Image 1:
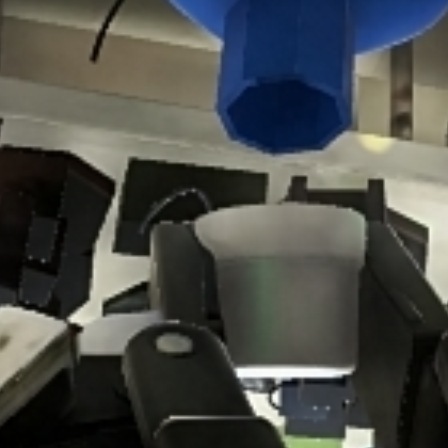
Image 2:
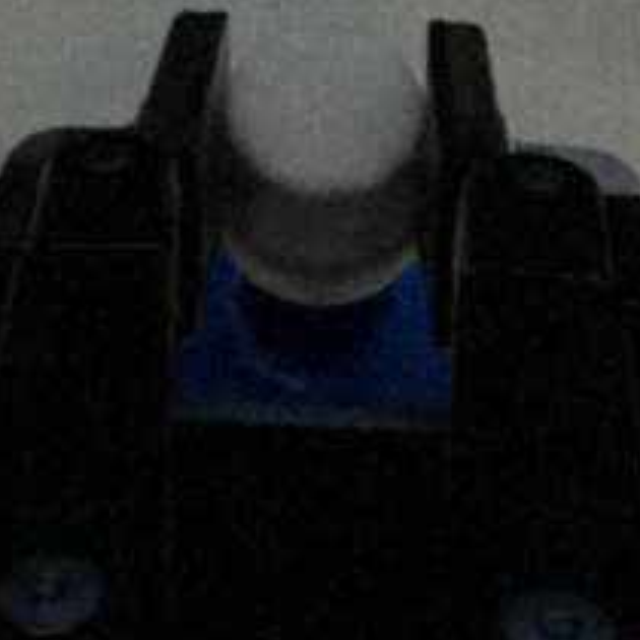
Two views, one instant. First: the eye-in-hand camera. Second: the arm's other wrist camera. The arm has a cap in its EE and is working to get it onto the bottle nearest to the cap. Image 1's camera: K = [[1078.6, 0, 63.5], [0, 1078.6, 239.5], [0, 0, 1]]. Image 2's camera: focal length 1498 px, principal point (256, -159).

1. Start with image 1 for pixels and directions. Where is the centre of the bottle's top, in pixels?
(283, 116)
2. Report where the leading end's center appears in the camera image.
(278, 221)
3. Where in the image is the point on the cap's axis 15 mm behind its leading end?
(280, 319)
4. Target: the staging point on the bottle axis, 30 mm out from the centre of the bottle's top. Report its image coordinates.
(272, 292)
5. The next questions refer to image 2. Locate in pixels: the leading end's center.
(320, 203)
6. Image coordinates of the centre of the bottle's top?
(315, 300)
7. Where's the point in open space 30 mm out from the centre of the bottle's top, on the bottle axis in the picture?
(355, 281)
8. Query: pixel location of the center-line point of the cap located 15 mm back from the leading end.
(323, 140)
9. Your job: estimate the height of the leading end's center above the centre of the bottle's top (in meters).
0.0121
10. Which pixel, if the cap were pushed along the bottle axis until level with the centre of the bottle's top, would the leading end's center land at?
(307, 215)
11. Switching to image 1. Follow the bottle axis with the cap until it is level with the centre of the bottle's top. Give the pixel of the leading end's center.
(282, 156)
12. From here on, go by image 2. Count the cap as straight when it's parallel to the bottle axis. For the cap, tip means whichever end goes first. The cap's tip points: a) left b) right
b
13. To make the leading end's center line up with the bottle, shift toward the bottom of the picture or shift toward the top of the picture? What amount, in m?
0.0102 m down
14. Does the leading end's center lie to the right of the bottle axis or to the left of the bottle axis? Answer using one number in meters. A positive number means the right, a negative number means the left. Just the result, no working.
-0.0010
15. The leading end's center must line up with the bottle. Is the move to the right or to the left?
Right
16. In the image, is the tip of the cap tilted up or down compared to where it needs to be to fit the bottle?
down
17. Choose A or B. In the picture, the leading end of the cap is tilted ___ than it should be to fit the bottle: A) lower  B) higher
A
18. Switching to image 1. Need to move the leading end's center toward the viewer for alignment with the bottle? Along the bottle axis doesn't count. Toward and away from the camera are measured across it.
Yes
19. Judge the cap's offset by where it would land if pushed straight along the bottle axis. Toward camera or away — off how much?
10.2 mm away from the camera.
